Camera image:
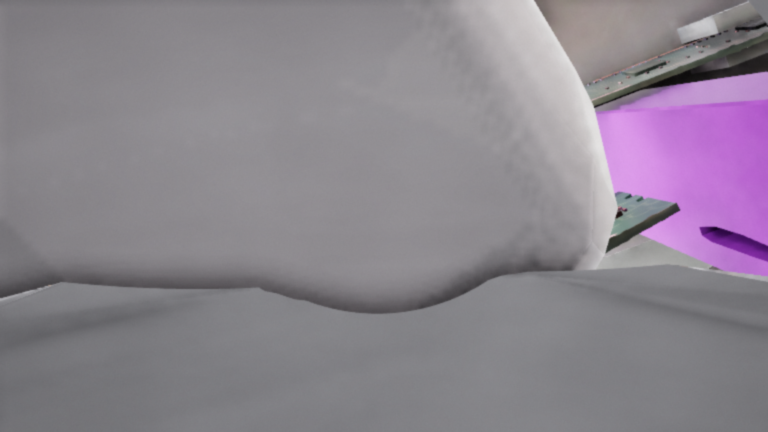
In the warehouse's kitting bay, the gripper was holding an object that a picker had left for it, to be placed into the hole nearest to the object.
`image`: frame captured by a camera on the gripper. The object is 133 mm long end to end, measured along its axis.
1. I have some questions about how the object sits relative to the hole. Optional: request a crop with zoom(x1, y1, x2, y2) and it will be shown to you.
zoom(488, 90, 768, 370)
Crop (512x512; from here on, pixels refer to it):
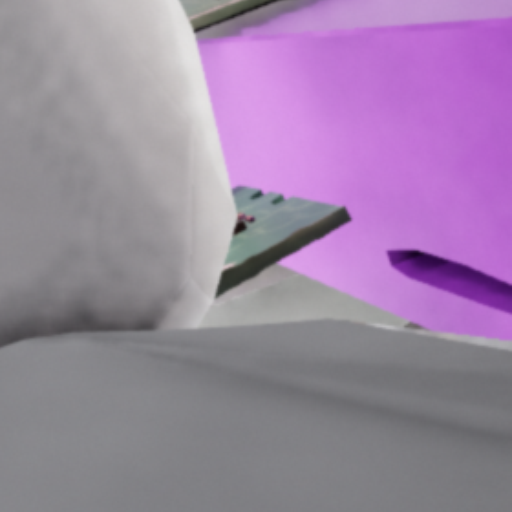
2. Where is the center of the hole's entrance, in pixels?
(451, 277)
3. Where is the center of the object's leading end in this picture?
(289, 199)
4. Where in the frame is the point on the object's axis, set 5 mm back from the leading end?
(252, 221)
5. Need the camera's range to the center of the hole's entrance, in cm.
15.8 cm
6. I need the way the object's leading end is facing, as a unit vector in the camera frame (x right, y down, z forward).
[0.87, -0.49, -0.03]
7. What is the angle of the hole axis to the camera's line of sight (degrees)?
68.8
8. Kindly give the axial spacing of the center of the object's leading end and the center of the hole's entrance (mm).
11.9
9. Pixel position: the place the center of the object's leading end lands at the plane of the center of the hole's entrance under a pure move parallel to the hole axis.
(386, 163)
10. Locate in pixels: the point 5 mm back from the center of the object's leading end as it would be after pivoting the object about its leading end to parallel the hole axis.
(248, 215)
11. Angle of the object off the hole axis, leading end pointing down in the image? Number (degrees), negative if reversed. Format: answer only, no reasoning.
-8.8
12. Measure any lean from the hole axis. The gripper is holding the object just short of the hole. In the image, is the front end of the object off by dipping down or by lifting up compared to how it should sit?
up
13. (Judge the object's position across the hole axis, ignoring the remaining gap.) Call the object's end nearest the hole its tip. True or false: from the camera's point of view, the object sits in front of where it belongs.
False
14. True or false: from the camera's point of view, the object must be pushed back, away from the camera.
False
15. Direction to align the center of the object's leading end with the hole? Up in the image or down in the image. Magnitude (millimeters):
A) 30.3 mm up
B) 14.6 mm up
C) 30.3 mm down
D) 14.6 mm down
D
